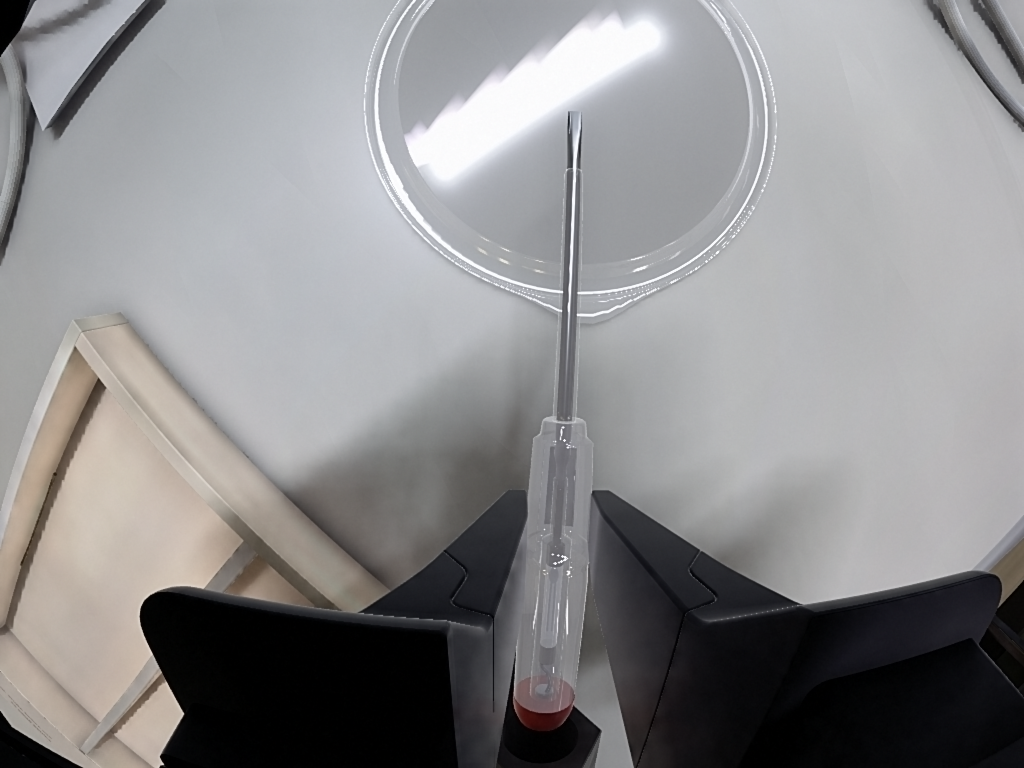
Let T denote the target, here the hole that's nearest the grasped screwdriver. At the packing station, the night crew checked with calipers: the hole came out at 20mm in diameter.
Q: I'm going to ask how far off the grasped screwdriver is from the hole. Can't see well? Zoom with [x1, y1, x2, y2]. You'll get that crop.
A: [370, 468, 670, 768]
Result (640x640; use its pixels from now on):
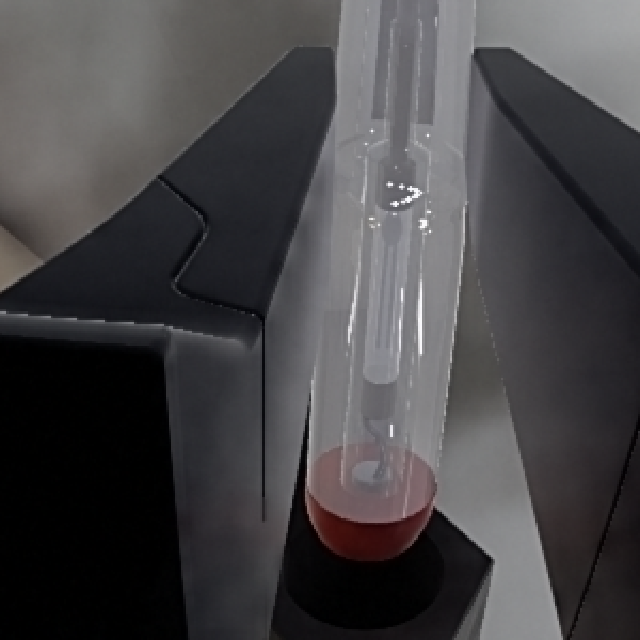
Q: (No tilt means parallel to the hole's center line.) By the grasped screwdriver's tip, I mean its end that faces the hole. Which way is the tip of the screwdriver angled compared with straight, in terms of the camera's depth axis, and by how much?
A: Toward the camera, 5°
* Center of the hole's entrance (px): (363, 568)
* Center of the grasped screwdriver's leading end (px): (366, 531)
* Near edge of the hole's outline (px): (358, 630)
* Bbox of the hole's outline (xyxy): [280, 511, 444, 630]
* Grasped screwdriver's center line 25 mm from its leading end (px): (381, 371)
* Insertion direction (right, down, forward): [-0.01, 0.98, 0.22]
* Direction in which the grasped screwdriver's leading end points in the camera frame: [-0.04, 0.99, 0.13]
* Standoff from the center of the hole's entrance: 0.0069 m
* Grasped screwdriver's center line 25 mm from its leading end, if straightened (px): (377, 384)
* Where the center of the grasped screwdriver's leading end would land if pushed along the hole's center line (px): (364, 565)
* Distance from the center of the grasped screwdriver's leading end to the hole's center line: 0.0005 m
